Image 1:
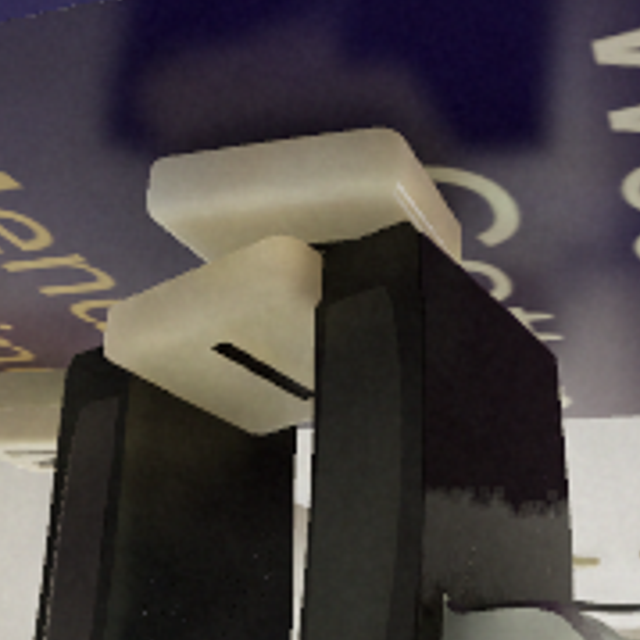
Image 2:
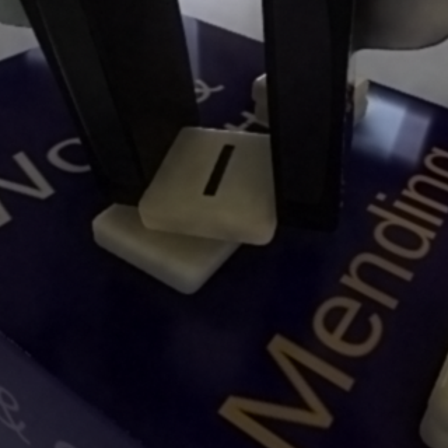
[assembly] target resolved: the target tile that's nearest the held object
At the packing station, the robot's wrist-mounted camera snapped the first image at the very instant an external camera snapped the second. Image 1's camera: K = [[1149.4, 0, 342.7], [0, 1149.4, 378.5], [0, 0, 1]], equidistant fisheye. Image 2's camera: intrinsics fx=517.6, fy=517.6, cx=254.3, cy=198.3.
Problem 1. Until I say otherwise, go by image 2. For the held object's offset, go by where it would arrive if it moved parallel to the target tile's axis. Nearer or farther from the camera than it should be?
farther
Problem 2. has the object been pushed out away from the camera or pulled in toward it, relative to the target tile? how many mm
pushed out away from the camera, 1 mm
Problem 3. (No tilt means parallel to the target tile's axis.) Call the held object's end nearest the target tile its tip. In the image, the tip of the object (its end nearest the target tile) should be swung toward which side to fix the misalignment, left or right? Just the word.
left
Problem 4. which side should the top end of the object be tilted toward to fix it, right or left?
right
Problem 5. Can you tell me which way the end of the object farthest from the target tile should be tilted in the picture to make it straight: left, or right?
Right
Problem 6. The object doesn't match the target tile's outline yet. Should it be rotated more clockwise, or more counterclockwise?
It should be rotated more clockwise.
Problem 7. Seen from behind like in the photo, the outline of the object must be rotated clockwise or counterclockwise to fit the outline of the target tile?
clockwise
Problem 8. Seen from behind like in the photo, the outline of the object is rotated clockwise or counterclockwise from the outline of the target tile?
counterclockwise
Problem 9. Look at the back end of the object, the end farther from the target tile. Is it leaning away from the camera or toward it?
Toward it
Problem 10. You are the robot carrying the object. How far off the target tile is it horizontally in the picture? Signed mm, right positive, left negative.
+7 mm
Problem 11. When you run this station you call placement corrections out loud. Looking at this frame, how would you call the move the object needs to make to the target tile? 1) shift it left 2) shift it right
1
